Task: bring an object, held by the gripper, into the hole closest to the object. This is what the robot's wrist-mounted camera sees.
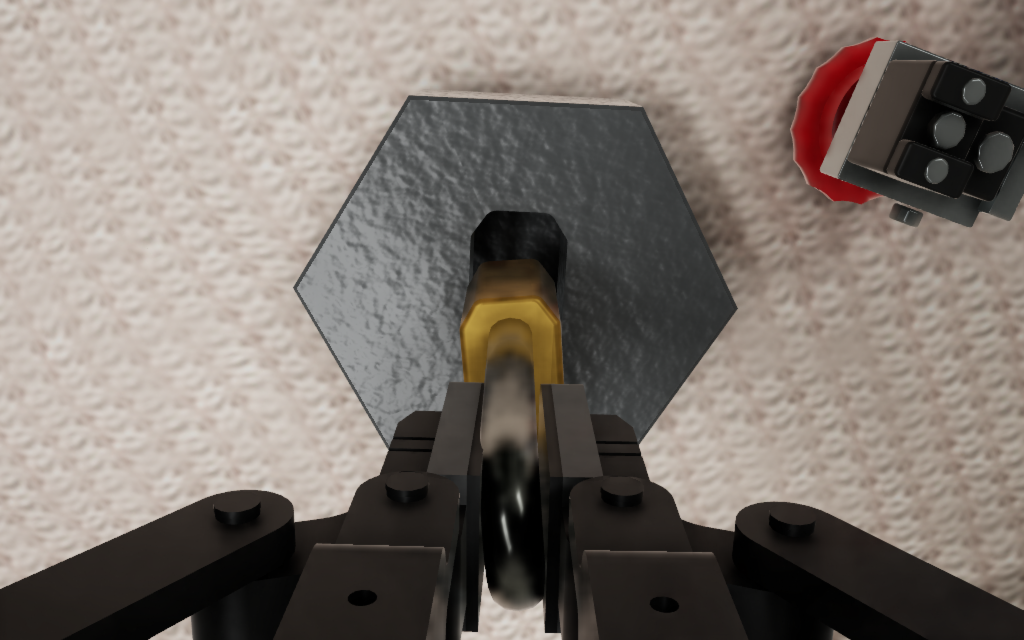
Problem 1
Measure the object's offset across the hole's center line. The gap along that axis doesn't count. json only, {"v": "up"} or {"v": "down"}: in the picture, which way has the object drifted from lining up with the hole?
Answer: {"v": "down"}
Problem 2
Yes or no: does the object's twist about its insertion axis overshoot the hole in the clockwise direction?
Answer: No
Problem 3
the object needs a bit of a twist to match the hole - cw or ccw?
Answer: cw
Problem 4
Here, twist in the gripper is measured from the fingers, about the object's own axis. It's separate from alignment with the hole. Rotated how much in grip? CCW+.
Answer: +5°
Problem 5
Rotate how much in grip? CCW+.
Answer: -5°
